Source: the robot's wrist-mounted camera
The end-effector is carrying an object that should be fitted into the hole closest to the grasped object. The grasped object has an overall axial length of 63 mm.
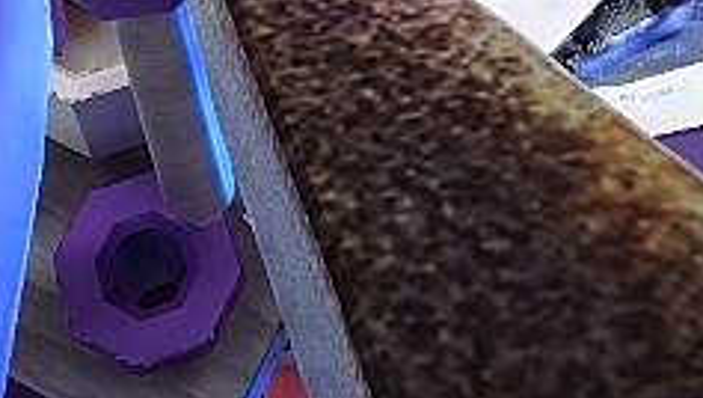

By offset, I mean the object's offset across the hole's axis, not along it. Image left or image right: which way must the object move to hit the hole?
Image left
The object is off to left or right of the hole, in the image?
Right
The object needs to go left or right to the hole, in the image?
Left
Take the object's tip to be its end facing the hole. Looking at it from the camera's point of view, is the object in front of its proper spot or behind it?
behind
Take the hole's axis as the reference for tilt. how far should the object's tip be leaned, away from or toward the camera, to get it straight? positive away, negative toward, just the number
+14°
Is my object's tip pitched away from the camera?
No.
